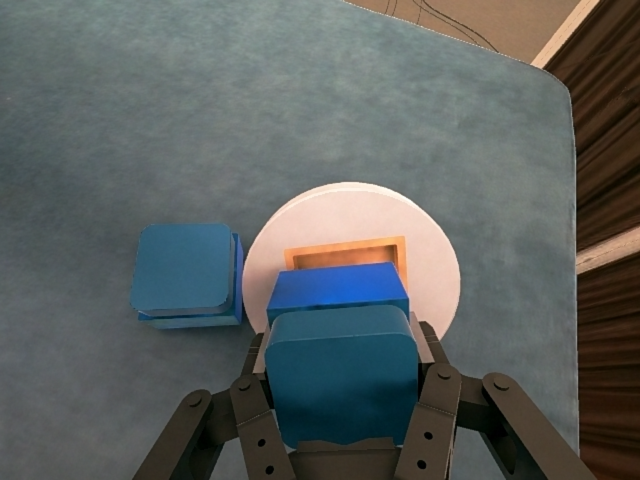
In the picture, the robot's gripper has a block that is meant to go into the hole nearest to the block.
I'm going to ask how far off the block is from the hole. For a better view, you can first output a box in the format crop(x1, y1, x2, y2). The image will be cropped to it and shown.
crop(190, 200, 440, 450)
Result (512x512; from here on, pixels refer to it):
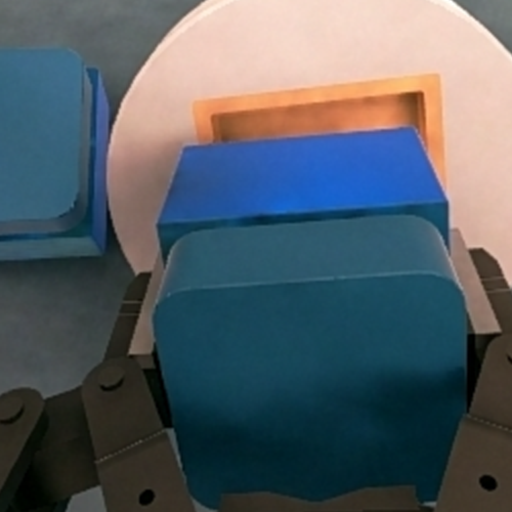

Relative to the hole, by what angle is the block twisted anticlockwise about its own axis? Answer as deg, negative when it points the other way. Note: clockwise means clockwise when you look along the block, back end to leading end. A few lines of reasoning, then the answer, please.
Across its leading end, its midline runs from [198, 244] to [420, 228]
Matched to the hole, that would run from [198, 247] to [419, 225]
So it's rolled about 1° clockwise
Answer: -1

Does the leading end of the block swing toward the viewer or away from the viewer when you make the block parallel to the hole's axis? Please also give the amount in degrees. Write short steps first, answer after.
If it were straight, the block would be seen about 33° from end-on
It's seen about 34° from end-on
Its back end leans 34 - 33 = 1° away from the viewer, so its leading end points toward the viewer
Answer: away, 1°

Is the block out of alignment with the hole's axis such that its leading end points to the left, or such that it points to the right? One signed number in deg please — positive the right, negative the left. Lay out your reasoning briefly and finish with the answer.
Leading end at [307, 236]
50 mm back along its center line: [314, 374]
If it were straight, that would be at [313, 371]
The difference has a component of 0.9 px to the right
At about 4.83 px/mm, that's 0.9 / 4.83 = 0.2 mm
Its back end leans asin(0.2 / 50) = 0° that way
Answer: 0

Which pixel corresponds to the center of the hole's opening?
[326, 197]

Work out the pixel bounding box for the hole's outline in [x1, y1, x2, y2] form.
[209, 90, 435, 291]

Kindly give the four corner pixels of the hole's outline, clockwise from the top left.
[209, 114], [424, 90], [435, 273], [240, 291]

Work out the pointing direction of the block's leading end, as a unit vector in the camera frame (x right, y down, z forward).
[0.03, -0.35, 0.94]

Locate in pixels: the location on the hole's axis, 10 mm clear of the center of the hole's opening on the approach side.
[328, 214]

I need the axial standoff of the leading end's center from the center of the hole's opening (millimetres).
20.6 mm

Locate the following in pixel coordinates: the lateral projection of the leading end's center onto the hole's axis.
[330, 234]

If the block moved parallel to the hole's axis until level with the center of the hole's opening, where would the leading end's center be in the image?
[306, 199]
